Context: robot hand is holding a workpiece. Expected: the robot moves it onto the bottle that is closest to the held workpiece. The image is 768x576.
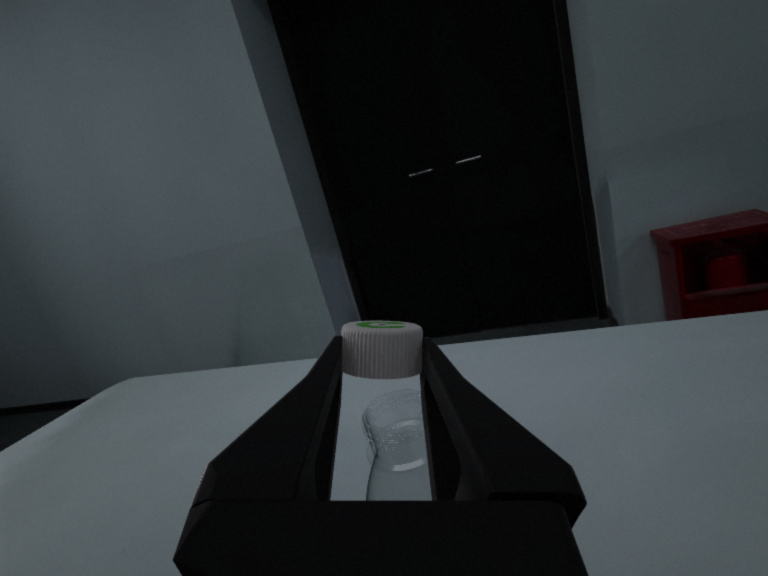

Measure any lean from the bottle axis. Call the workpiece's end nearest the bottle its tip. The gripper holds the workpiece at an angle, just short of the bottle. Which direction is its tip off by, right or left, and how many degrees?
Left, 17 degrees
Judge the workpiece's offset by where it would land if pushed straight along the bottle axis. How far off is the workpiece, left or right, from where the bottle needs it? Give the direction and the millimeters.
1.0 mm left
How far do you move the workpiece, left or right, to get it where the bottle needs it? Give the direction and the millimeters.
1.0 mm right
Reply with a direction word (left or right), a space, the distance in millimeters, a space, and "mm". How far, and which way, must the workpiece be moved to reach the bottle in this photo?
right 1.0 mm
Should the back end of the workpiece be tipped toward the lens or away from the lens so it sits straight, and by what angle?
Toward the lens, 11°
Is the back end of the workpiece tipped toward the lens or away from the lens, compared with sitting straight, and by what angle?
Away from the lens, 11°
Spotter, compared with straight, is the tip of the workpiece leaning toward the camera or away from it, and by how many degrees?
Toward the camera, 11°
